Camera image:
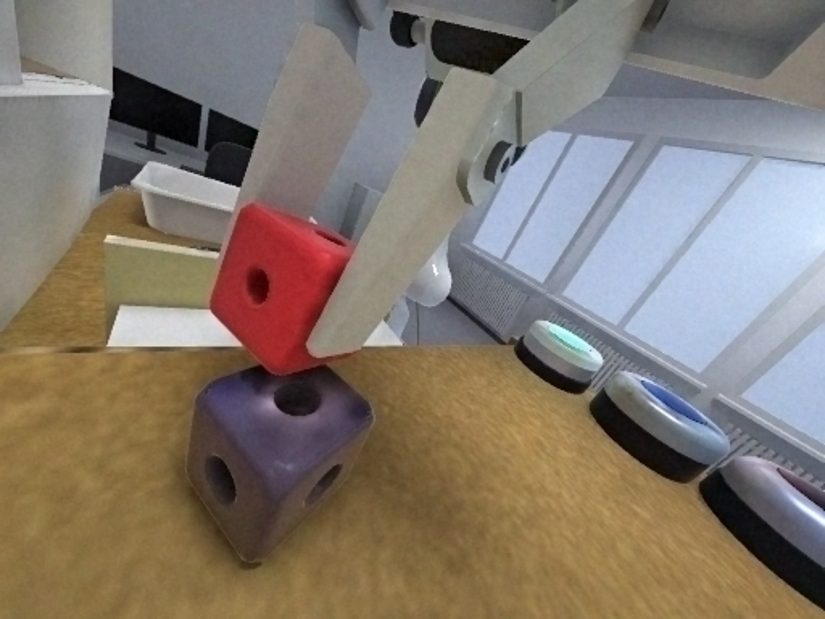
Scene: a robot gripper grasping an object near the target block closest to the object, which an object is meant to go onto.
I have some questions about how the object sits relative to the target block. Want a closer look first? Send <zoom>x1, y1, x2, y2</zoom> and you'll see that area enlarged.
<zoom>100, 190, 490, 580</zoom>
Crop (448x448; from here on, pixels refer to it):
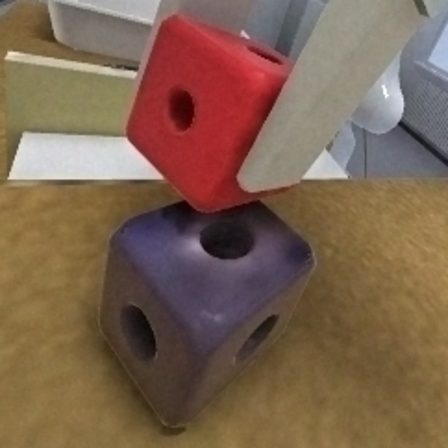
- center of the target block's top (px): (228, 237)
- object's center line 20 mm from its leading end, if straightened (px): (234, 102)
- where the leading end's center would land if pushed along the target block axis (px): (212, 181)
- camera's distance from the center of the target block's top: 8.3 cm
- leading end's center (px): (215, 168)

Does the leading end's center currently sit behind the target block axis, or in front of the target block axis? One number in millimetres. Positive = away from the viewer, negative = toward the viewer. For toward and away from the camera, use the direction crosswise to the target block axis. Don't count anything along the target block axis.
+19.0

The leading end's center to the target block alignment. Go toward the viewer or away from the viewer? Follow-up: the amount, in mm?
toward, 19.0 mm
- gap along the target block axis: 4.7 mm

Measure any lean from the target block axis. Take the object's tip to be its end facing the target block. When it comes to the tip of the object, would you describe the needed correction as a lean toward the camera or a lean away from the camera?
Away
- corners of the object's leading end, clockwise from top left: (118, 137), (226, 135), (295, 193), (198, 220)
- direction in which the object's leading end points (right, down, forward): [-0.47, 0.85, 0.24]
